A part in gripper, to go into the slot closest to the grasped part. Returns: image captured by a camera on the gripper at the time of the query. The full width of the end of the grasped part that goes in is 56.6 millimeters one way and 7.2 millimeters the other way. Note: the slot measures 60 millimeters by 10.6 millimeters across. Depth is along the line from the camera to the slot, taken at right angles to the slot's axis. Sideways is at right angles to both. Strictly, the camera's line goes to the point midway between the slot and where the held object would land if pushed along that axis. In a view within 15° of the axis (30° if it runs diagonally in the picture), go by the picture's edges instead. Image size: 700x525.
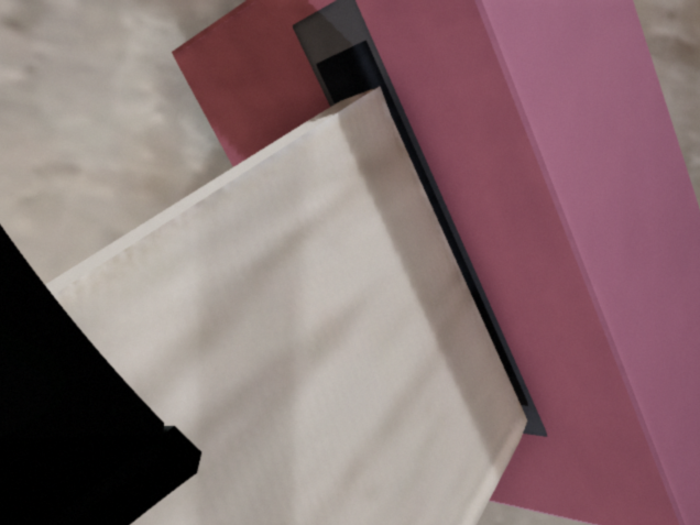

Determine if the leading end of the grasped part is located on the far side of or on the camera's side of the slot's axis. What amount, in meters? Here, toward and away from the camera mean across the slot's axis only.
0.001 m to the camera's side
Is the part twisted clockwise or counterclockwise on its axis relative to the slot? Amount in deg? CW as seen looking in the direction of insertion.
1° clockwise
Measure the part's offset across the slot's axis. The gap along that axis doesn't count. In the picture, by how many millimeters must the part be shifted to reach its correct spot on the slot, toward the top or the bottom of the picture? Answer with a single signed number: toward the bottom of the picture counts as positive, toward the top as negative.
-4 mm
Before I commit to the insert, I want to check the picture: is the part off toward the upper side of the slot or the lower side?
It's off toward the lower side in the picture.
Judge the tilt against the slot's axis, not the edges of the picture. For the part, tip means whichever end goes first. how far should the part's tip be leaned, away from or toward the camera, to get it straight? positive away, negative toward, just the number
-6°
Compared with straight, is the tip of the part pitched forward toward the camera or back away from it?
The tip is pitched back away from the camera.
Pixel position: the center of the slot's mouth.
(427, 243)
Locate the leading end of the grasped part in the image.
(440, 270)
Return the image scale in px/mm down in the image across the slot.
6.7
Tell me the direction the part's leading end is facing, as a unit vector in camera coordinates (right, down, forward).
[0.53, -0.51, 0.67]
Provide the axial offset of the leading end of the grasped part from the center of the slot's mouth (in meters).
0.002
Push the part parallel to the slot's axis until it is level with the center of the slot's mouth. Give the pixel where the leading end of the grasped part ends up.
(449, 262)
